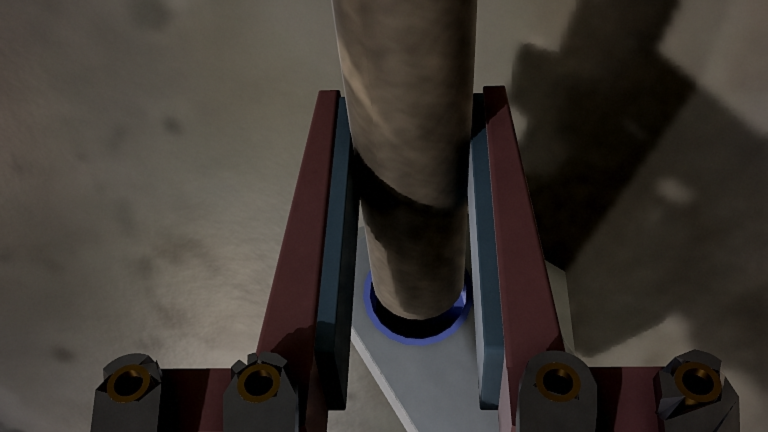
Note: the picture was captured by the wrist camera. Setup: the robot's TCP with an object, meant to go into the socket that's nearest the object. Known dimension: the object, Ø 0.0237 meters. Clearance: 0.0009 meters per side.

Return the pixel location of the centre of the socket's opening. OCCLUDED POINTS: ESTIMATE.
(417, 292)
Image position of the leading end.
(418, 280)
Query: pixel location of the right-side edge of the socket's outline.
(466, 287)
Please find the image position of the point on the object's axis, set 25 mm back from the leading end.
(416, 232)
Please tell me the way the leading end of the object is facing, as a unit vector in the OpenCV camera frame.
[0.06, 0.52, 0.85]
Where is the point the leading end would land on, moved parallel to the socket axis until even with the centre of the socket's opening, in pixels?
(418, 286)
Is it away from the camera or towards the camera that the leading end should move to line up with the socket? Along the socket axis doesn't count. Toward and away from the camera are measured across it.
towards
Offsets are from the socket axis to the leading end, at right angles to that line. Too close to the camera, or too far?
Too far.
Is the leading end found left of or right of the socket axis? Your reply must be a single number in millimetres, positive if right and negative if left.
0.5
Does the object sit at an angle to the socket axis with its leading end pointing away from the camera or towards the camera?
towards
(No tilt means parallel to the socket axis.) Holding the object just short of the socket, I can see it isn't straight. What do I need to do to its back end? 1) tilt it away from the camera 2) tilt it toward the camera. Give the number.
2
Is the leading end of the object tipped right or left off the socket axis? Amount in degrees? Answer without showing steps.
1° left
